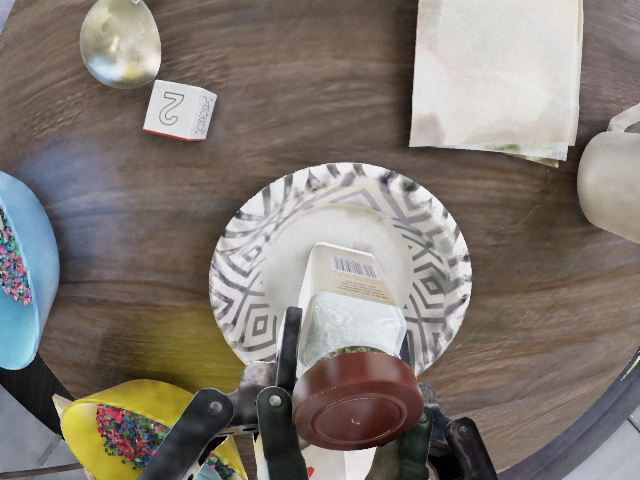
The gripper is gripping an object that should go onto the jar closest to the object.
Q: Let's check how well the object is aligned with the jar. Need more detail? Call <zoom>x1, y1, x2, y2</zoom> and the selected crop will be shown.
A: <zoom>250, 280, 450, 480</zoom>
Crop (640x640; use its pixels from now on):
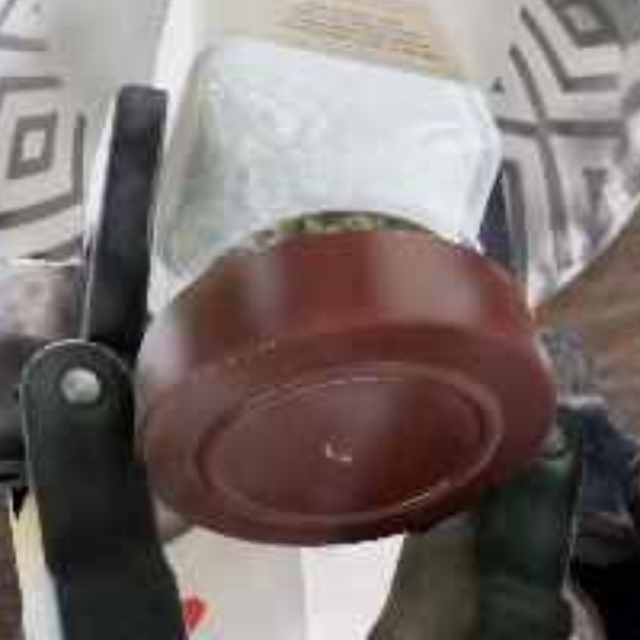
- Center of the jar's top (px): (332, 328)
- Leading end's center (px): (337, 364)
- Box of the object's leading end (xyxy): [137, 227, 530, 466]
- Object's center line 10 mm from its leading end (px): (348, 436)
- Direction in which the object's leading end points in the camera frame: [-0.04, -0.43, 0.90]
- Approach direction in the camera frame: [-0.02, -0.29, 0.96]
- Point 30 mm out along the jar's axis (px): (363, 530)
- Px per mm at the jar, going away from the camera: 6.2
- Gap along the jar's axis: 6.1 mm
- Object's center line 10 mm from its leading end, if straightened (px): (346, 427)
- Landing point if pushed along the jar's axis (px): (331, 328)
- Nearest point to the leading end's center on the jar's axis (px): (338, 364)
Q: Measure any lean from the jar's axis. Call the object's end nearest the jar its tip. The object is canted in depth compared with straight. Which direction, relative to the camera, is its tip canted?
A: Toward the camera
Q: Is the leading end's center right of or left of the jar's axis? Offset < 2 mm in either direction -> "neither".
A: neither
